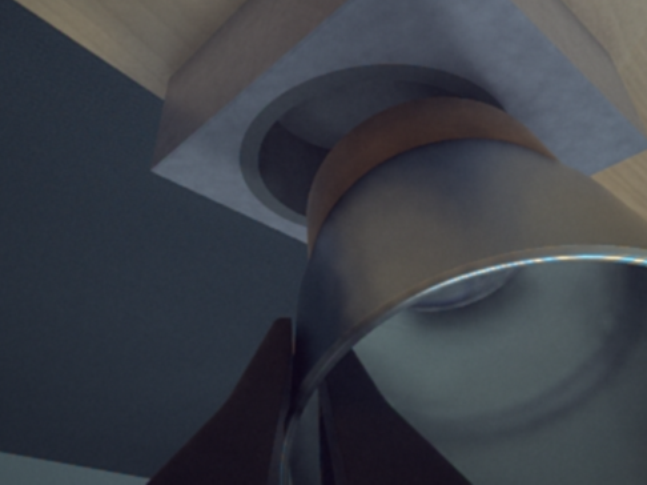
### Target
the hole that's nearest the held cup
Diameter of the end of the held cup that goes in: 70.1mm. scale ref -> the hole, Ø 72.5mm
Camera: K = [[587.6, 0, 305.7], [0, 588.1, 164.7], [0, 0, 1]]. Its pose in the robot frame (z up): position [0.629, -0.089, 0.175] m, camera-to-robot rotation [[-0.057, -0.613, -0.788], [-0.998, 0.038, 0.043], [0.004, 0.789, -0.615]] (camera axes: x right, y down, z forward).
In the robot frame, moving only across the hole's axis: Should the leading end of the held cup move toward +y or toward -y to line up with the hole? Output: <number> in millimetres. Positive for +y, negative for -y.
+13.6
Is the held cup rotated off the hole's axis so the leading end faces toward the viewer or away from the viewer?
Away
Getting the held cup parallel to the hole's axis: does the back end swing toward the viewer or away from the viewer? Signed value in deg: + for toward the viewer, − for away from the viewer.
-28
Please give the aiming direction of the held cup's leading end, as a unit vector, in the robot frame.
[-0.48, 0.03, -0.88]
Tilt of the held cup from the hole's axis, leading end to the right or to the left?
Left
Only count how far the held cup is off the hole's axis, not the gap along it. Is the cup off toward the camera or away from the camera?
toward the camera
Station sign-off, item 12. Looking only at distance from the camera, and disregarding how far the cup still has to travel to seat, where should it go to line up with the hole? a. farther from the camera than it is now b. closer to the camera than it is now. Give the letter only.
a
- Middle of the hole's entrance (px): (375, 165)
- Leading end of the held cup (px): (431, 216)
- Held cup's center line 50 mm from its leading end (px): (481, 335)
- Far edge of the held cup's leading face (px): (448, 316)
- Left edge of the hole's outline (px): (261, 179)
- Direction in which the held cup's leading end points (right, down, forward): [0.00, -0.39, 0.92]
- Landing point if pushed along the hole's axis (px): (420, 152)
